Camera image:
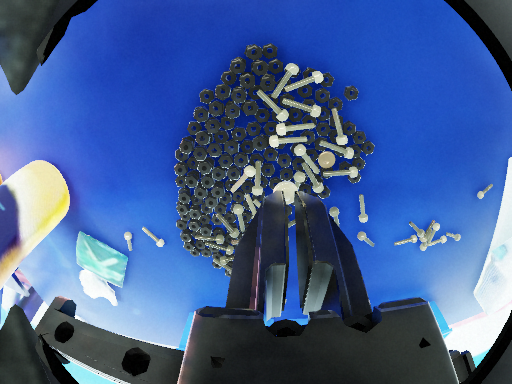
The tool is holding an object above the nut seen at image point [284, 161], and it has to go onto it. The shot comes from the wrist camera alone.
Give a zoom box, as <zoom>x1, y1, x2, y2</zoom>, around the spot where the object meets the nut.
<zoom>220, 130, 320, 230</zoom>
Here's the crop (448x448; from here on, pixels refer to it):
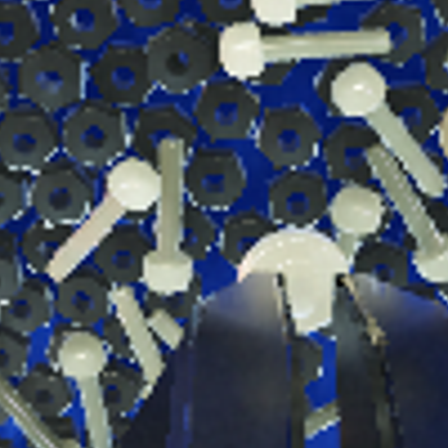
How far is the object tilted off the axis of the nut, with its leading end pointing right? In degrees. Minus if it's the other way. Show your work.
Leading end at [294, 278]
10 mm back along its center line: [300, 326]
If it were straight, that would be at [301, 327]
The difference has a component of 0.4 px left
At about 10.3 px/mm, that's 0.4 / 10.3 = 0.0 mm
Its tail end leans asin(0.0 / 10) = 0° that way
Answer: 0
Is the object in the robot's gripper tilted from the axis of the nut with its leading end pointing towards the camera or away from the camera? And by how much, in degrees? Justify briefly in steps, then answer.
Leading end at [294, 278]
10 mm back along its center line: [300, 326]
If it were straight, that would be at [301, 327]
The difference has a component of 1.2 px towards the camera
At about 8.82 px/mm, that's 1.2 / 8.82 = 0.1 mm
Its tail end leans asin(0.1 / 10) = 1° that way, so its leading end points away from the camera
Answer: away, 1°
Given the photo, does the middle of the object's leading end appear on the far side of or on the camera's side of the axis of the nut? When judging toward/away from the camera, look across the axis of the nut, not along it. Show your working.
Leading end at [294, 278], nut at [289, 141]
Gap along the axis ≈ 26.3 mm
Pushed straight on, it lands at [279, 180]
Its miss has a component of 37.0 px away from the camera
Scale that way ≈ 7.33 px/mm
Offset = 37.0 / 7.33 = 5.0 mm
Answer: far side
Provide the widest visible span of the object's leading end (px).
110 px
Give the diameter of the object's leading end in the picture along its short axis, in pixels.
97 px
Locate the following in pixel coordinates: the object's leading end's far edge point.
[302, 325]
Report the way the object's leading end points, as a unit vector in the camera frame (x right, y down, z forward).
[0.05, -0.46, 0.89]
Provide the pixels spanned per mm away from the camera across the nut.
7.4
